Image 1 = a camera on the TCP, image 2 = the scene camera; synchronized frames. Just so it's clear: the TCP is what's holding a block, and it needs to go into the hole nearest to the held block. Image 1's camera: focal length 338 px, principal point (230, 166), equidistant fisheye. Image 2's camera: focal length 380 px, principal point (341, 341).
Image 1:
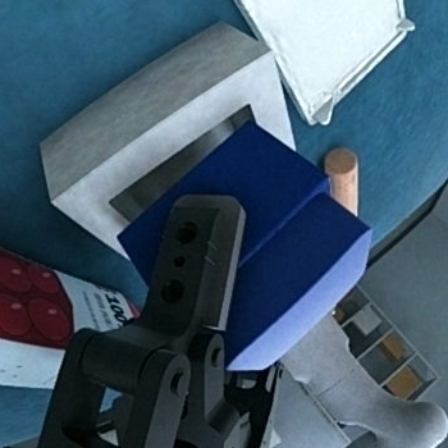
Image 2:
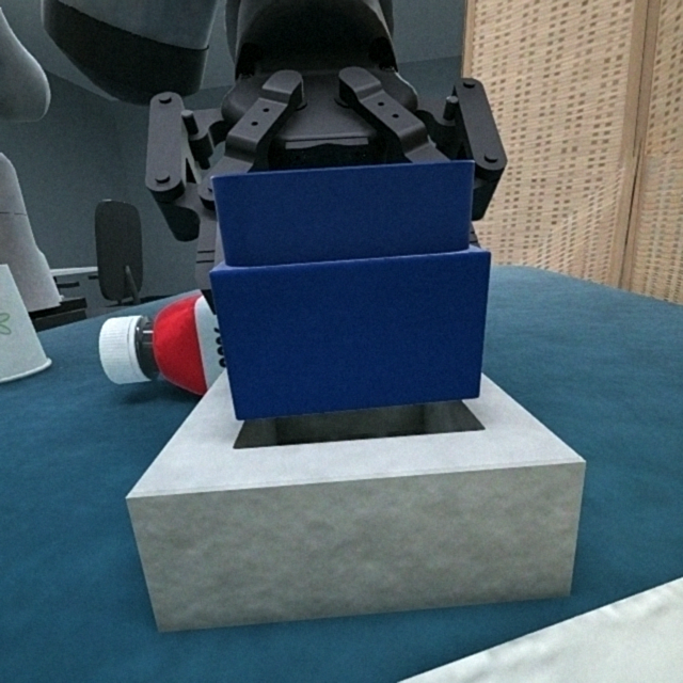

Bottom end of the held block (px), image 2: (348, 359)
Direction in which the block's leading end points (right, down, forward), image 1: [-0.61, -0.53, 0.59]
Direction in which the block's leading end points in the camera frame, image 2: [0.06, 0.93, 0.37]
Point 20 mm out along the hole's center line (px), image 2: (348, 332)
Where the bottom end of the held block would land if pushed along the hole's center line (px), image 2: (349, 387)
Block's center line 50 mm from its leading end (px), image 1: (297, 299)
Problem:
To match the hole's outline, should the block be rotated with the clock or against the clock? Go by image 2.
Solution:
with
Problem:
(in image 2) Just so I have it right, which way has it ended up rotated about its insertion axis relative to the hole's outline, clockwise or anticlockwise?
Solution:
Anticlockwise
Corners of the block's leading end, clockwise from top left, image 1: (114, 236), (249, 117), (281, 199), (188, 284)
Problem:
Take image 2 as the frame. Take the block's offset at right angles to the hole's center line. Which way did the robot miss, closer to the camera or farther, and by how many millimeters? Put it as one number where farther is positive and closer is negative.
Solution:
+3 mm
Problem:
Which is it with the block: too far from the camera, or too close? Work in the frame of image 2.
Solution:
Too far from the camera, 3 mm.
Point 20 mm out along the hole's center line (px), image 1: (231, 227)
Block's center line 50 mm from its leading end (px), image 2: (339, 200)
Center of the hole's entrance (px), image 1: (207, 195)
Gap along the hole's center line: 10 mm
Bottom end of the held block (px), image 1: (214, 215)
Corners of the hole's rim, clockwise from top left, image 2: (268, 366), (423, 355), (487, 430), (231, 449)
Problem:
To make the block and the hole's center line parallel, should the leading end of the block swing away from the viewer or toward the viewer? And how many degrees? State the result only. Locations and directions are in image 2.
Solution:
Toward, 7°
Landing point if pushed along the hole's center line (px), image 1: (202, 199)
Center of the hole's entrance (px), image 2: (351, 390)
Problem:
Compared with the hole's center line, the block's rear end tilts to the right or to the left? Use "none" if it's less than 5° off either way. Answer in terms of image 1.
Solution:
Right
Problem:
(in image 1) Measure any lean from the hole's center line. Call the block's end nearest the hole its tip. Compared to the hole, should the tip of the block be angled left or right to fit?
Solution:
Right.
